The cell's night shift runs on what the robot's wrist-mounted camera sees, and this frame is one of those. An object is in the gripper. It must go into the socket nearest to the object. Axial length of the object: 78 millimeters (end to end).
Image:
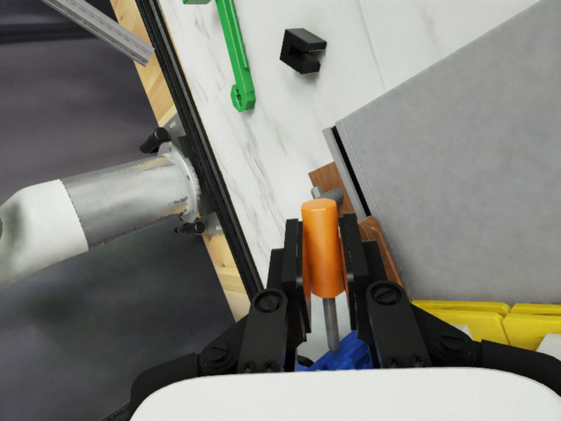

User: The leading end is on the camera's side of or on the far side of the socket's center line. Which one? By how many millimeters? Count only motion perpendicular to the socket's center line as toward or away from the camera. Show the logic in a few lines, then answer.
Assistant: Leading end at (334, 352), socket at (327, 364)
Gap along the axis ≈ 2.9 mm
Pushed straight in, it lands at (336, 357)
Its miss has a component of 2.7 px away from the camera
Scale that way ≈ 1.02 px/mm
Offset = 2.7 / 1.02 = 2.6 mm
=> Far side, 2.6 mm
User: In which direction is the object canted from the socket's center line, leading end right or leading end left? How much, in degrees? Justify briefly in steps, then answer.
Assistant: Leading end at (334, 352)
50 mm back along its center line: (324, 261)
If it were straight, that would be at (296, 259)
The difference has a component of 23.6 px right
At about 2.12 px/mm, that's 23.6 / 2.12 = 11.1 mm
Its rear end leans asin(11.1 / 50) = 13° that way, so its leading end points left
=> Left, 13°
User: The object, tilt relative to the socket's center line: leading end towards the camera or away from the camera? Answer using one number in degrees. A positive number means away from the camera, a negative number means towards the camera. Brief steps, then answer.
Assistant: If it were straight, the object would be seen about 64° from end-on
It's seen about 49° from end-on
Its rear end leans 64 - 49 = 15° towards the camera, so its leading end points away from the camera
=> 15
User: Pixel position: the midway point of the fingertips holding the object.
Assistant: (323, 242)
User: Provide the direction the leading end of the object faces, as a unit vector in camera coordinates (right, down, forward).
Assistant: [0.14, 0.94, 0.30]
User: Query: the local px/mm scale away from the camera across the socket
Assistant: 1.0
